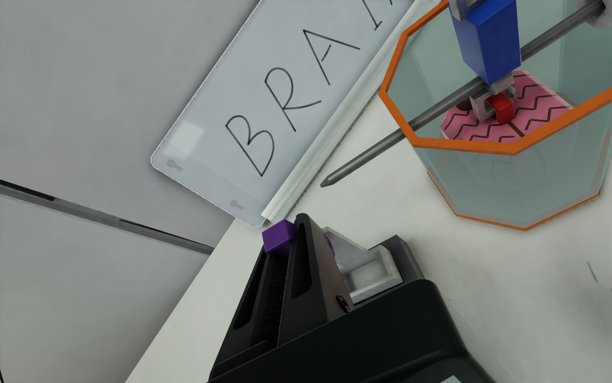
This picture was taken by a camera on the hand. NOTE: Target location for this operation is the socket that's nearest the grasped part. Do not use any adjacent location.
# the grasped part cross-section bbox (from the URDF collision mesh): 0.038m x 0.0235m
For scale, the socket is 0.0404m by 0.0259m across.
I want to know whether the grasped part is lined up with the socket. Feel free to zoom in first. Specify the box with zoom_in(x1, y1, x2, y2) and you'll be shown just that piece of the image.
zoom_in(240, 163, 460, 383)
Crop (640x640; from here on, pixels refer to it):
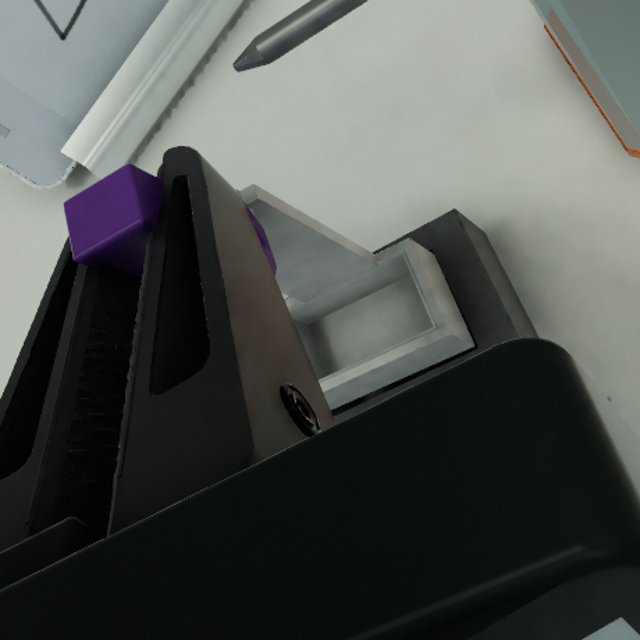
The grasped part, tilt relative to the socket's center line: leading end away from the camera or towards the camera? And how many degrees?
Away, 1°
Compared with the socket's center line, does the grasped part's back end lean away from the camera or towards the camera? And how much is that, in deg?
Towards, 1°
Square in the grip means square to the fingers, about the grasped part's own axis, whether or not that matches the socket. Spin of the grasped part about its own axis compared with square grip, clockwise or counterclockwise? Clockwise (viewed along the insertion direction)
Clockwise
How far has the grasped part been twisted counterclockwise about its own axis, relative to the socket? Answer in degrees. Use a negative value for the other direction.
-1
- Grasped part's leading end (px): (381, 332)
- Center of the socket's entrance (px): (379, 332)
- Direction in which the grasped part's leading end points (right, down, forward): [0.55, 0.37, 0.75]
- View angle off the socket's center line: 25°
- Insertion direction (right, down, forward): [0.56, 0.38, 0.74]
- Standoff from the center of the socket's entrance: 2.8 mm
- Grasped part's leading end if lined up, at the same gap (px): (374, 330)
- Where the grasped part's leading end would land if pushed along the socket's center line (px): (386, 334)
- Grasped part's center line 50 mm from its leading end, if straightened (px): (277, 286)
